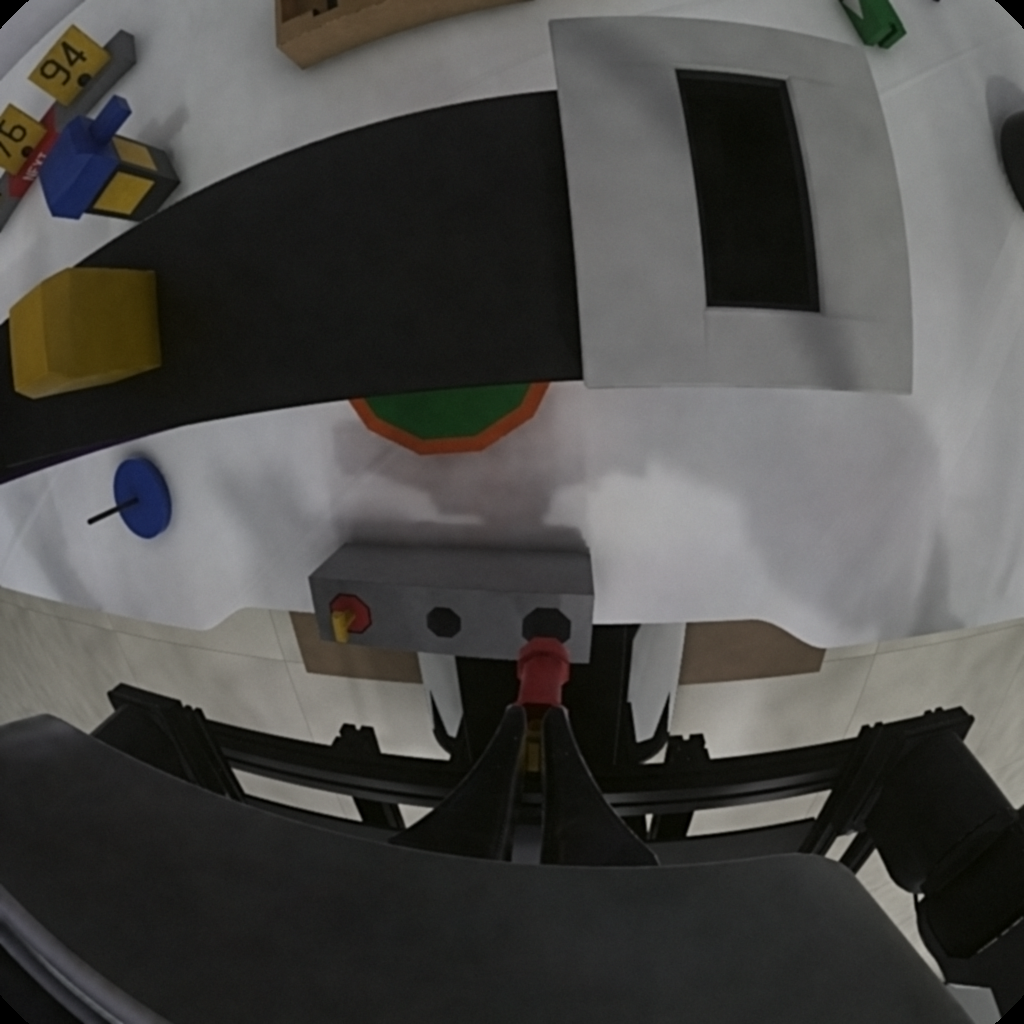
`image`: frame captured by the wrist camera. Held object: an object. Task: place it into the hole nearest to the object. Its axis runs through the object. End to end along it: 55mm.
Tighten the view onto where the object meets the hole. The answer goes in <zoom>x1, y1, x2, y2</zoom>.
<zoom>350, 520, 650, 820</zoom>
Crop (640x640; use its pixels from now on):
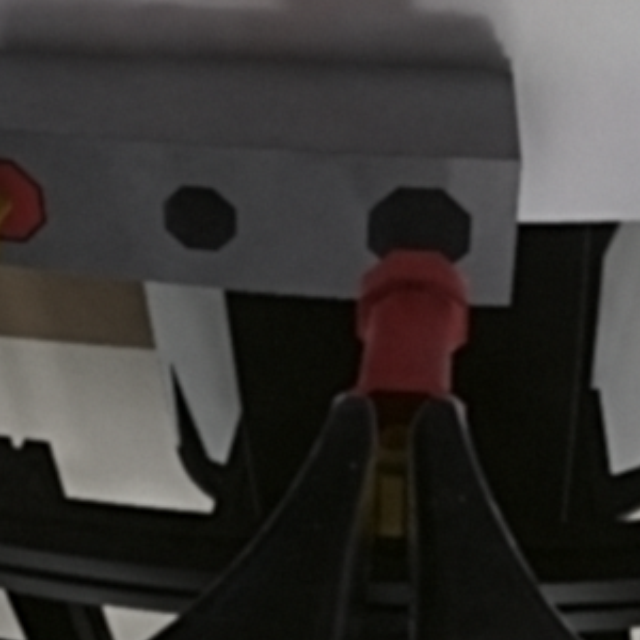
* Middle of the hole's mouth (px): [418, 232]
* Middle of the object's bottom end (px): [415, 292]
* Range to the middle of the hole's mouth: 21.5 cm
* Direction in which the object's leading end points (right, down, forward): [0.12, -0.29, 0.95]
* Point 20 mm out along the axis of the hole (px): [414, 288]
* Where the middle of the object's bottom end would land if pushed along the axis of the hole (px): [421, 217]
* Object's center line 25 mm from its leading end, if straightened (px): [407, 380]

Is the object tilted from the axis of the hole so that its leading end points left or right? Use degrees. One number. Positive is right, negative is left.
0

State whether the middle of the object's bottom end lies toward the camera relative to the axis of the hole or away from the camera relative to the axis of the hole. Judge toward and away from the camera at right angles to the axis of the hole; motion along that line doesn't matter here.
Toward

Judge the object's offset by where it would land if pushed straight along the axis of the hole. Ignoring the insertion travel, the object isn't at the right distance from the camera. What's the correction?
Move it farther from the camera.

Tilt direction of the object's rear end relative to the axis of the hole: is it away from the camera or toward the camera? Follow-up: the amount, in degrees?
2 degrees toward

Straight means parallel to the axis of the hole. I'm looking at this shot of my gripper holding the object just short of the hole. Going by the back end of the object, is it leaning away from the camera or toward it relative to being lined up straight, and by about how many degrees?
Toward the camera, 2°
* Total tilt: 2 degrees
